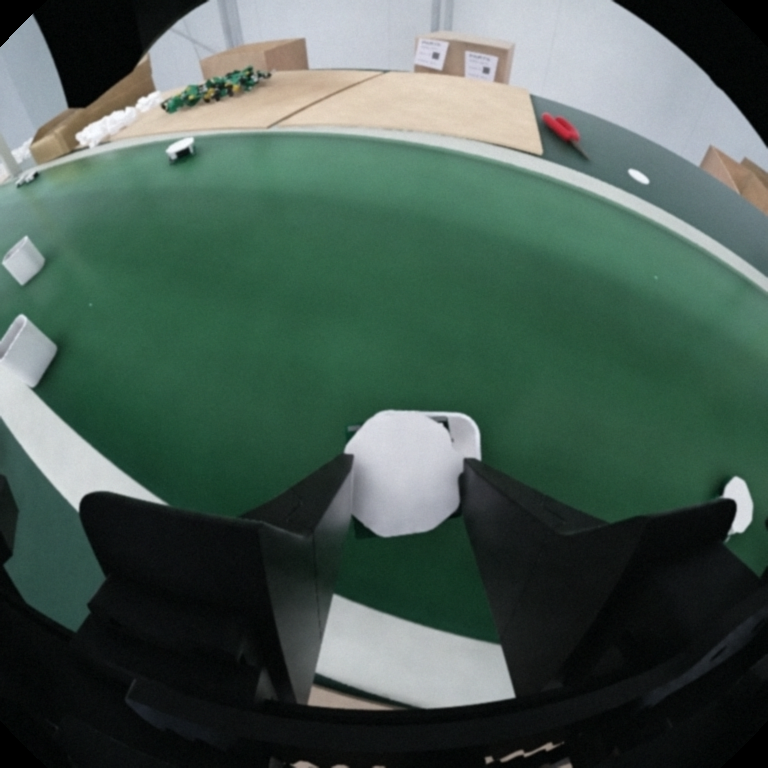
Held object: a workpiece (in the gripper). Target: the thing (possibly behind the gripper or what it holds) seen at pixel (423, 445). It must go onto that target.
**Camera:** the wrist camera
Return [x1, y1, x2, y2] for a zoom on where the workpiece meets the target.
[270, 340, 570, 640]
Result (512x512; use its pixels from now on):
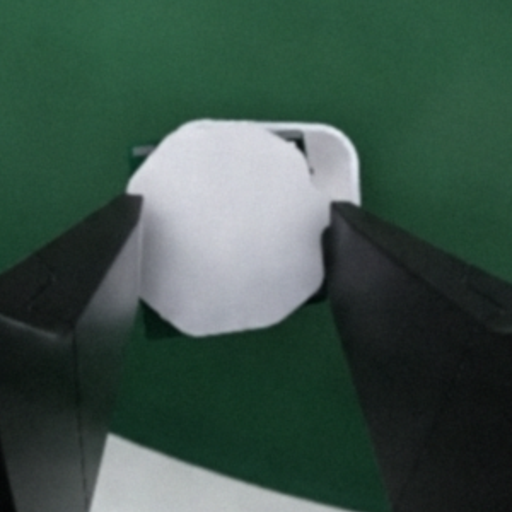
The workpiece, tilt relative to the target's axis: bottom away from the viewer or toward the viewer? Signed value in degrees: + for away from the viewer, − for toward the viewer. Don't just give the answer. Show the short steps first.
Bottom at (227, 231)
10 mm back along its center line: (234, 225)
If it were straight, that would be at (229, 218)
The difference has a component of 4.6 px toward the viewer
At about 5.44 px/mm, that's 4.6 / 5.44 = 0.8 mm
Its back end leans asin(0.8 / 10) = 5° that way, so its bottom points away from the viewer
Final answer: 5
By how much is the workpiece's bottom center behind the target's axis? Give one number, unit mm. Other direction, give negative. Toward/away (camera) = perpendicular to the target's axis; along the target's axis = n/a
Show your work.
Bottom at (227, 231), target at (261, 180)
Gap along the axis ≈ 7.4 mm
Pushed straight on, it lands at (225, 238)
Its miss has a component of 65.2 px toward the viewer
Scale that way ≈ 4.61 px/mm
Offset = 65.2 / 4.61 = 14.1 mm
Final answer: -14.1
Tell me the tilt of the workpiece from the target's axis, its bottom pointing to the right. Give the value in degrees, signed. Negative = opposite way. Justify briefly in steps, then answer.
Bottom at (227, 231)
10 mm back along its center line: (234, 225)
If it were straight, that would be at (229, 218)
The difference has a component of 6.4 px to the right
At about 5.63 px/mm, that's 6.4 / 5.63 = 1.1 mm
Its back end leans asin(1.1 / 10) = 6° that way, so its bottom points to the left
Final answer: -6
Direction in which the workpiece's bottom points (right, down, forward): [-0.08, 0.36, 0.93]
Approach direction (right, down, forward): [0.01, 0.46, 0.89]
